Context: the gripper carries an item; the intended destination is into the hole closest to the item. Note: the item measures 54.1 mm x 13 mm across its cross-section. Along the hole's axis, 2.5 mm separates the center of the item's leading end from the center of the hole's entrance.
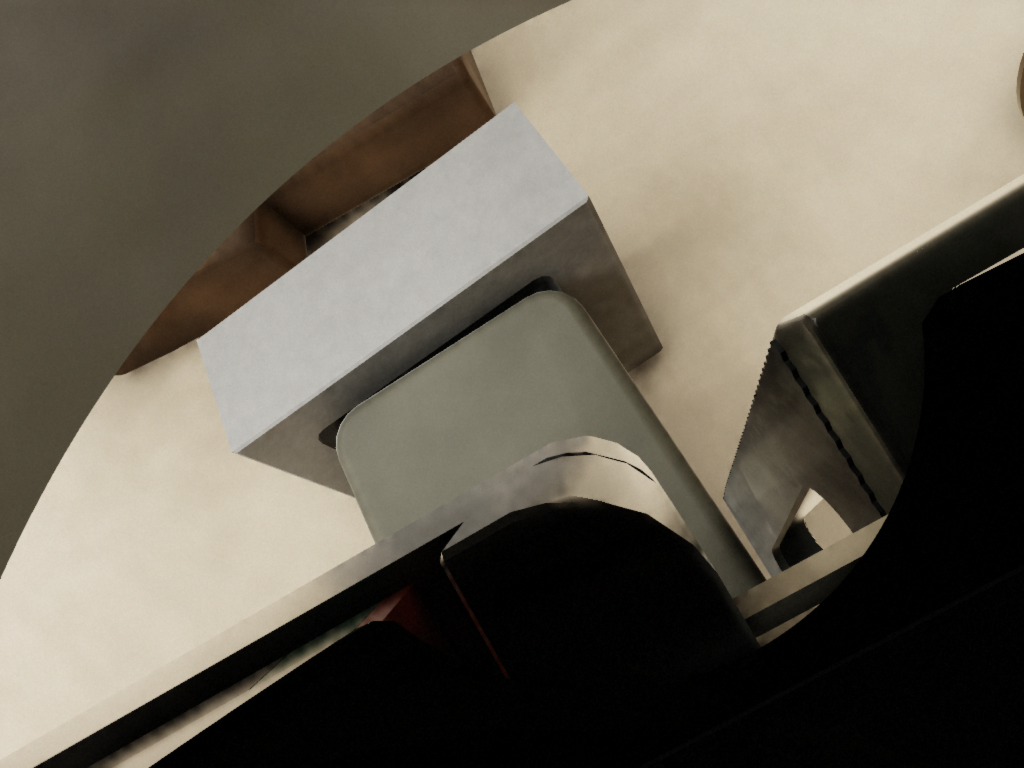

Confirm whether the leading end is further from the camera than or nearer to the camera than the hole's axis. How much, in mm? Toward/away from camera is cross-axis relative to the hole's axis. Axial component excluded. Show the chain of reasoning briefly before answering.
Leading end at x=449, y=359, hole at x=445, y=371
Gap along the axis ≈ 2.5 mm
Pushed straight in, it lands at x=444, y=350
Its miss has a component of 19.6 px nearer to the camera
Scale that way ≈ 2.76 px/mm
Offset = 19.6 / 2.76 = 7.1 mm
=> 7.1 mm nearer
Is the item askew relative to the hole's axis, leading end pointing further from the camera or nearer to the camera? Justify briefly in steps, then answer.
If it were straight, the item would be seen about 56° from end-on
It's seen about 62° from end-on
Its tail end leans 62 - 56 = 6° further from the camera, so its leading end points nearer to the camera
=> Nearer
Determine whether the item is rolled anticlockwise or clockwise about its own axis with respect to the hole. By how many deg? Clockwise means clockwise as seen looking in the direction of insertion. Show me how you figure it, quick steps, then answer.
Across its leading end, its midline runs from x=348, y=423 to x=551, y=293
Matched to the hole, that would run from x=352, y=425 to x=549, y=290
So it's rolled about 4° clockwise
=> 4° clockwise
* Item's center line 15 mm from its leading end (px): x=483, y=421
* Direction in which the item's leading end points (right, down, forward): [-0.46, -0.79, 0.41]
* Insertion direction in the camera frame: [-0.44, -0.75, 0.49]
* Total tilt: 5°
